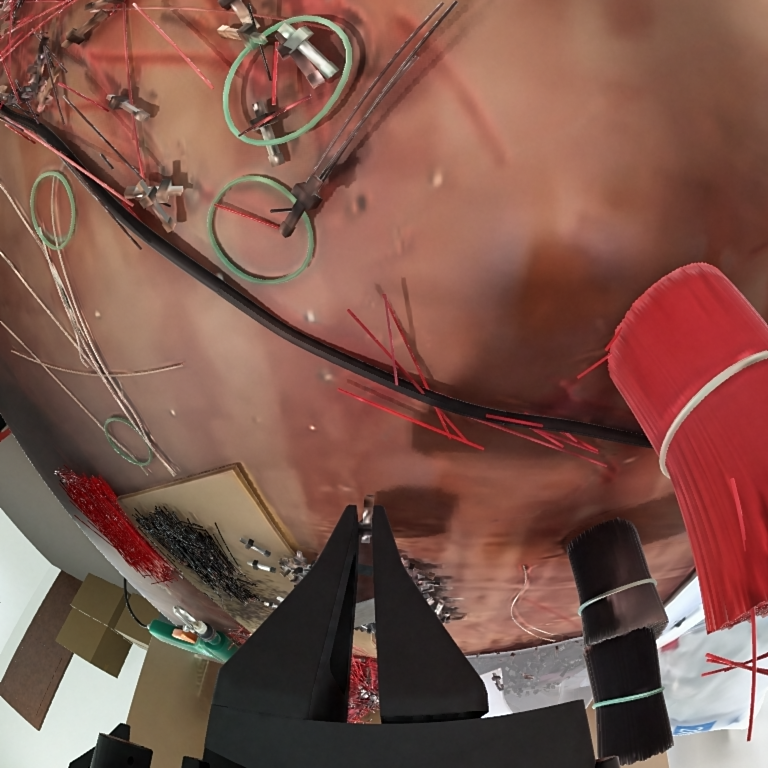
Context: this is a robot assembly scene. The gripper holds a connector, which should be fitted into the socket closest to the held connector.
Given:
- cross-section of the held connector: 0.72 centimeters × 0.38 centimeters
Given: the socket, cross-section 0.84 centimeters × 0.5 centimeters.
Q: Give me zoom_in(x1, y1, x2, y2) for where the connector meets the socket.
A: zoom_in(280, 480, 420, 620)
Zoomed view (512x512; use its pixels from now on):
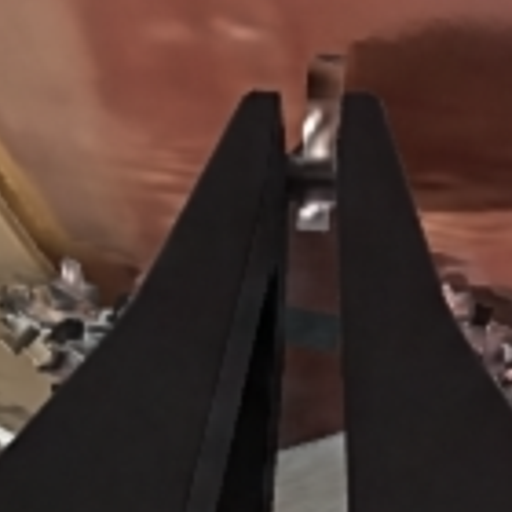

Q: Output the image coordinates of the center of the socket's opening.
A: (301, 327)

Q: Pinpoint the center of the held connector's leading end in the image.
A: (312, 225)

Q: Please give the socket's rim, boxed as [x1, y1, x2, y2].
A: [260, 302, 341, 353]

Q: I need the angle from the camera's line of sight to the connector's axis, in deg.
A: 50°

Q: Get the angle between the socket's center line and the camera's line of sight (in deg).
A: 27°

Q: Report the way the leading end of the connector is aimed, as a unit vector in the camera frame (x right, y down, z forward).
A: [-0.09, 0.95, 0.29]

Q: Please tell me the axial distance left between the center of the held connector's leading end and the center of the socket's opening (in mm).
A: 23.0 mm

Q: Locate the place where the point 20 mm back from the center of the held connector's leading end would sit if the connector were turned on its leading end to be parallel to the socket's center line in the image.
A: (327, 109)

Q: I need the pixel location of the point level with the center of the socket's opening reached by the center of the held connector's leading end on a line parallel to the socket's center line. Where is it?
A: (299, 329)

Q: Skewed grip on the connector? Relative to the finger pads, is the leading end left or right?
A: Left

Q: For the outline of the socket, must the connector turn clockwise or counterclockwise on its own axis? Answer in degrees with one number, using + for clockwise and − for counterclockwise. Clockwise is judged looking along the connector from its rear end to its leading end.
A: 6

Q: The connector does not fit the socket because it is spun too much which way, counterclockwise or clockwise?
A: counterclockwise

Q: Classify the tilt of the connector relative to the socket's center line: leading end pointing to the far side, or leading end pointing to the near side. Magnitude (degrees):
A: Near side, 18°

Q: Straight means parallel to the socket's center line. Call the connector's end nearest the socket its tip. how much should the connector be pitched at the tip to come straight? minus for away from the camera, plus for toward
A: -18°

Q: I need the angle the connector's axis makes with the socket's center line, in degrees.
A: 18°
